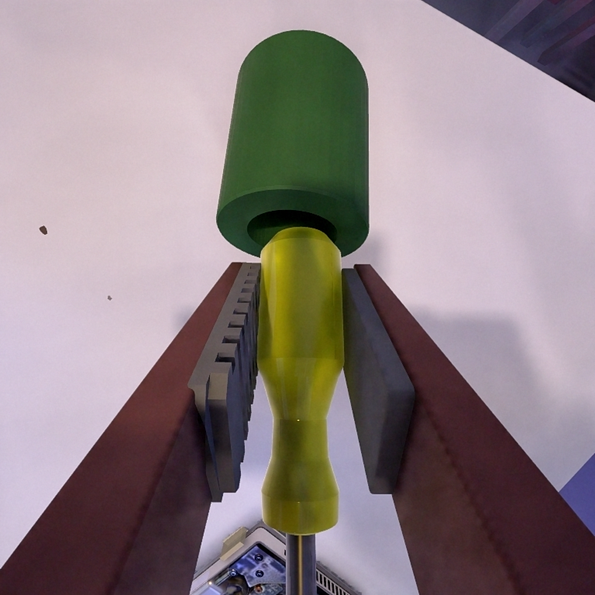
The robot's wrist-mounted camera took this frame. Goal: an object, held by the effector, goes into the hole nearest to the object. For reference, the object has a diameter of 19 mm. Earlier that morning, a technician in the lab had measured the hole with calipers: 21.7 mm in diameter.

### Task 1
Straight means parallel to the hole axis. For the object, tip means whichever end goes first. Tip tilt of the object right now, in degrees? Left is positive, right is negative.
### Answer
+3°
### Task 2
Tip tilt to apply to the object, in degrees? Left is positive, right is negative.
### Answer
-3°
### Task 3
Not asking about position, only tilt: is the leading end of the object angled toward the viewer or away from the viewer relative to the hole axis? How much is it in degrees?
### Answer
1° away
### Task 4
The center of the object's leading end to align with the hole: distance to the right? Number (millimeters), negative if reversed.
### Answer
-2.1
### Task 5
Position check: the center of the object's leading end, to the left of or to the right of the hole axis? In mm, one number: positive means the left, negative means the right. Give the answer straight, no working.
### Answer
-2.1
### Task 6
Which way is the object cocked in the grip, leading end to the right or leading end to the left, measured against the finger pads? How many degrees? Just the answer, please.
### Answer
0°
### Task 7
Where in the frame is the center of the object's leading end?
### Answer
[300, 240]
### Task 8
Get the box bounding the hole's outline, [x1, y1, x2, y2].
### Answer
[247, 209, 337, 253]
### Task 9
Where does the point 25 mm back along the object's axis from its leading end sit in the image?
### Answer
[300, 343]
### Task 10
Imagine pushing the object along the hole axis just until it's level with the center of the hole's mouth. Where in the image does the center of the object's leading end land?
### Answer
[300, 235]
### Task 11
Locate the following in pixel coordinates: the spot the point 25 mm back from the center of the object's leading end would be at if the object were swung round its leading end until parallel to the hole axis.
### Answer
[293, 343]
